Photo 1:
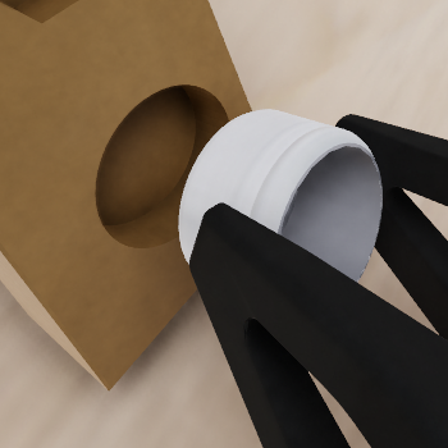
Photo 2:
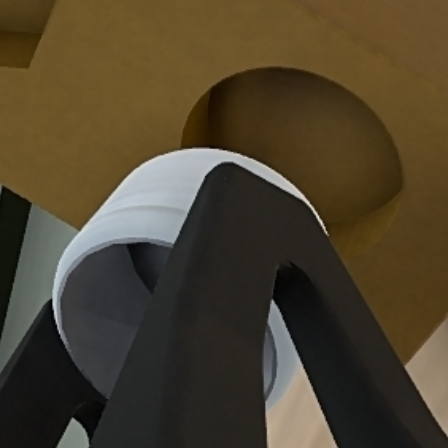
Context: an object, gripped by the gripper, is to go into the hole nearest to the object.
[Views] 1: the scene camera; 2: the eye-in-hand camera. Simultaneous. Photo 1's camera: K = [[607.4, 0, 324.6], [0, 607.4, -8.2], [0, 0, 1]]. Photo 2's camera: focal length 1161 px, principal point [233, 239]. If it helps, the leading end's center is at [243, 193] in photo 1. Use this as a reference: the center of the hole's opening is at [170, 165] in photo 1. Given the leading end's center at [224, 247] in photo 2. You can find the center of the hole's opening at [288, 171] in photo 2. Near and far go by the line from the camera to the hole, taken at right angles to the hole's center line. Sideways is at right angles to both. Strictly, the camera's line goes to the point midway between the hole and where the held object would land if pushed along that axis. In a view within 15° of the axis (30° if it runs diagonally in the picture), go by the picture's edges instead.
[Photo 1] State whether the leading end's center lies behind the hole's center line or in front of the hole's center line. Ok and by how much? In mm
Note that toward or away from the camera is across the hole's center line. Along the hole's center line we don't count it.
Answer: In front, 2.5 mm

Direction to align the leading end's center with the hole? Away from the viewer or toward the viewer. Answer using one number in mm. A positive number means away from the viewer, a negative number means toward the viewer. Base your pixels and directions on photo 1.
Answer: +2.5

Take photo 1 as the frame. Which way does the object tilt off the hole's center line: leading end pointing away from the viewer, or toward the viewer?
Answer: Away

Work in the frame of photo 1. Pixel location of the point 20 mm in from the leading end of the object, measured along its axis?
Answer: [326, 227]

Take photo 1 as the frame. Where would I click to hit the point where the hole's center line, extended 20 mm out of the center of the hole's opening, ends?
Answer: [234, 196]

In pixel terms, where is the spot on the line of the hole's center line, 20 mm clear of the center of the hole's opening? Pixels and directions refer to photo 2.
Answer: [250, 243]

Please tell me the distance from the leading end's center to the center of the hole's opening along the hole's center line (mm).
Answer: 23.6 mm

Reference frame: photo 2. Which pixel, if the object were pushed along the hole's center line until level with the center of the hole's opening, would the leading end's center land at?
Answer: [273, 162]

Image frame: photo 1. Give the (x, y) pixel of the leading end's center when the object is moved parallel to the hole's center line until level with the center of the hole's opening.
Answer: [165, 156]
